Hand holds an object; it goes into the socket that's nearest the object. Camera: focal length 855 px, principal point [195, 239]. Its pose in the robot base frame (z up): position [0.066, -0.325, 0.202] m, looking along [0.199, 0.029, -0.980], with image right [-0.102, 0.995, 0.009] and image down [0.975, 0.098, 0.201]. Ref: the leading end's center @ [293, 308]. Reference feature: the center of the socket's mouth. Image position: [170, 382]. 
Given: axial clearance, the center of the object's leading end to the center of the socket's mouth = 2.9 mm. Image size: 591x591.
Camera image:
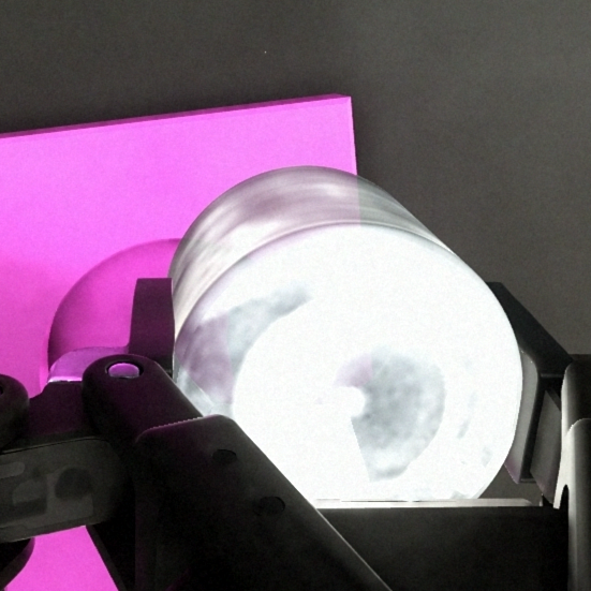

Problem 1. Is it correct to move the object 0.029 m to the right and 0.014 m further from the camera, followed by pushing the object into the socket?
Not yet. That move goes the wrong way. Tilt the object's back end 4 deg nearer to the camera, pivoting on its leading end. Move the object 0.029 m to the left and 0.014 m further from the camera. Then slide it straight in.
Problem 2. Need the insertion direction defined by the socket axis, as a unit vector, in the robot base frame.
[0.00, 0.00, -1.00]
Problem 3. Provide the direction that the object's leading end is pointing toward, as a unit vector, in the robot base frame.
[-0.06, -0.03, -1.00]
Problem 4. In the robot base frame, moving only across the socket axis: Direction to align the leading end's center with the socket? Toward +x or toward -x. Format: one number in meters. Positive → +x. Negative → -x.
0.021
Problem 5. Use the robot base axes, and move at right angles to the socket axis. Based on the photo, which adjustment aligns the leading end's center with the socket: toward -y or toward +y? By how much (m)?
-y, 0.025 m
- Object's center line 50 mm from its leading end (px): [336, 414]
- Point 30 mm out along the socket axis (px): [167, 439]
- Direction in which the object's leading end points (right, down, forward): [-0.03, -0.26, 0.96]
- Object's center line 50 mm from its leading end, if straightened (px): [331, 396]
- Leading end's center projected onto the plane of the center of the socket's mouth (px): [291, 304]
